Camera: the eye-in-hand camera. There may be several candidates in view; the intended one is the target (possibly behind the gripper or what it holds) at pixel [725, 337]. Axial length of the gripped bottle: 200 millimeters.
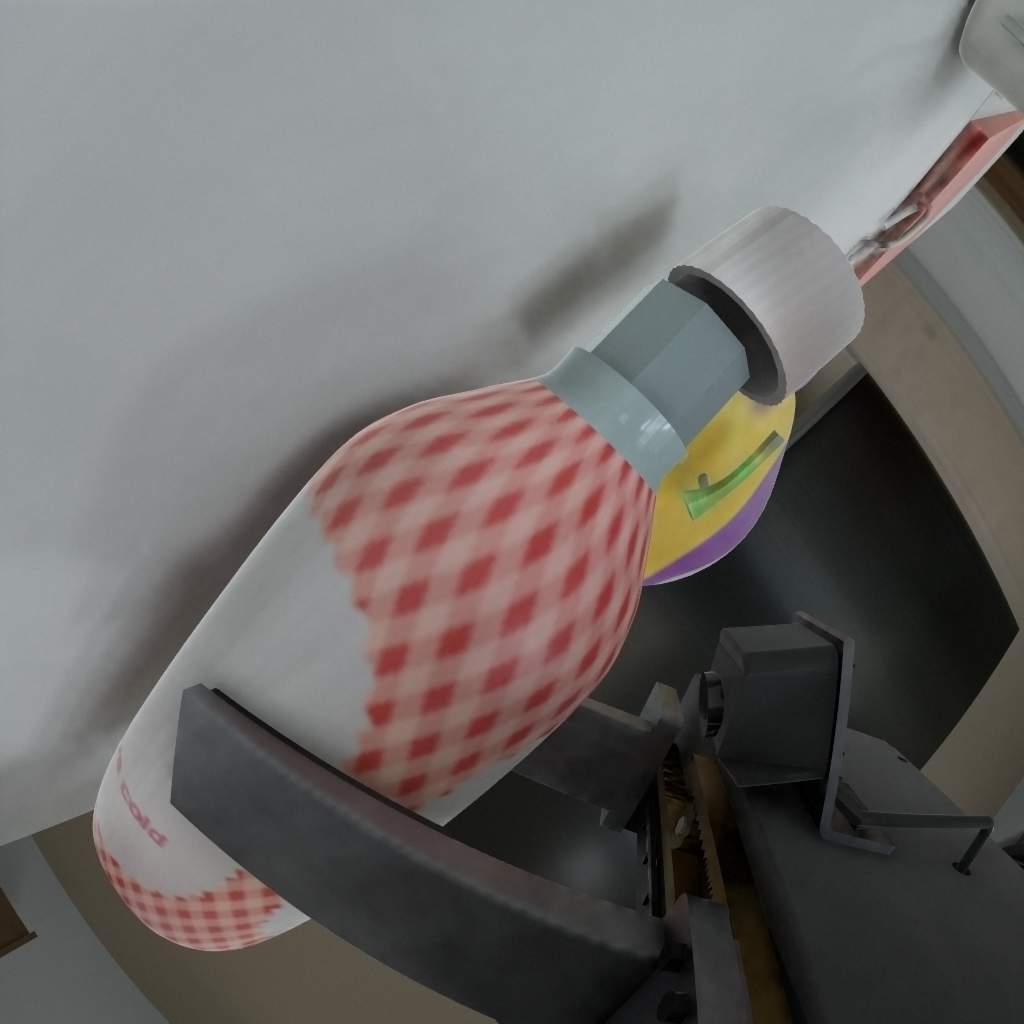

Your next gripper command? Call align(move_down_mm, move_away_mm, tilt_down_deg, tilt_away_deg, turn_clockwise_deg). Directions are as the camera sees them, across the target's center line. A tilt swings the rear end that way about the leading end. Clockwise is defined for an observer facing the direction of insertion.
align(4.0, -2.4, -8, -1, 0)
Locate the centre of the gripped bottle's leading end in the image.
[697, 330]
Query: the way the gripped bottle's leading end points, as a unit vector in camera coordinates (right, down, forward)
[0.69, -0.71, -0.14]
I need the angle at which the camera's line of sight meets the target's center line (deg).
67°
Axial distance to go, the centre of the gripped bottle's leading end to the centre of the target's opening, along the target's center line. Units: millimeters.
2.5 mm
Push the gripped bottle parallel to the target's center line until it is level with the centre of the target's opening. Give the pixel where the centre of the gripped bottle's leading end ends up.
[707, 322]
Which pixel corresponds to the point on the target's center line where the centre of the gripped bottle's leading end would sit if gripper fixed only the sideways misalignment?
[715, 344]
